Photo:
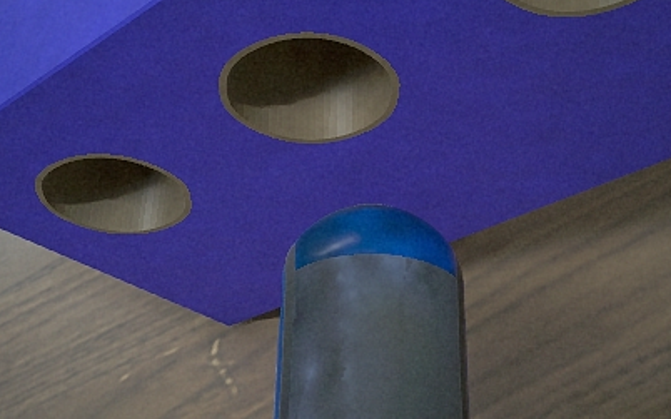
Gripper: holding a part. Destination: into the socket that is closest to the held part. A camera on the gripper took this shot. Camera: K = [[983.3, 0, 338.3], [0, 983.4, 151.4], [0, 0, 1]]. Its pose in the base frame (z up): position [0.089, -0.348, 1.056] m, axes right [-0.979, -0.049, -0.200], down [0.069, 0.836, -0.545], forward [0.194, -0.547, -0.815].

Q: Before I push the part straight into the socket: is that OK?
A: Not yet. Move the part 12.7 mm left and 0.7 mm to the far side. Then slide it straight in.

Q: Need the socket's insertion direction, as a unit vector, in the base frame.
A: [0.04, -1.00, 0.00]

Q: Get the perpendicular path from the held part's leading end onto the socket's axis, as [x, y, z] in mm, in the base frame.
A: [12.6, 0.5, 1.9]

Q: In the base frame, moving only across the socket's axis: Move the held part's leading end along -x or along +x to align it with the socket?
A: +x

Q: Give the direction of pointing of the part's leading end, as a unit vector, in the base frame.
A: [0.03, -1.00, 0.00]

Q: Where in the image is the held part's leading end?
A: x=371, y=219

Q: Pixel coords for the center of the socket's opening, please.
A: x=309, y=92

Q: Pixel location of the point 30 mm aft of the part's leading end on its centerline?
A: x=371, y=368

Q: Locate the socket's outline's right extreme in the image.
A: x=393, y=93

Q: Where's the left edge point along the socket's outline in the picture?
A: x=225, y=91

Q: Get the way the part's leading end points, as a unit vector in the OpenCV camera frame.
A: [0.02, -0.83, 0.55]

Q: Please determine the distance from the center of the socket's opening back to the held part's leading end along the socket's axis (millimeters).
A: 31.1 mm

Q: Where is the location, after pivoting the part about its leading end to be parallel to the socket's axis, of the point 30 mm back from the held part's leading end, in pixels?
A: x=373, y=368

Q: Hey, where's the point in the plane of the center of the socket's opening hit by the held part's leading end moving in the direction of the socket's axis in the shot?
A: x=370, y=90

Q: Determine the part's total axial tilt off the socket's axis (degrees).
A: 1 degree
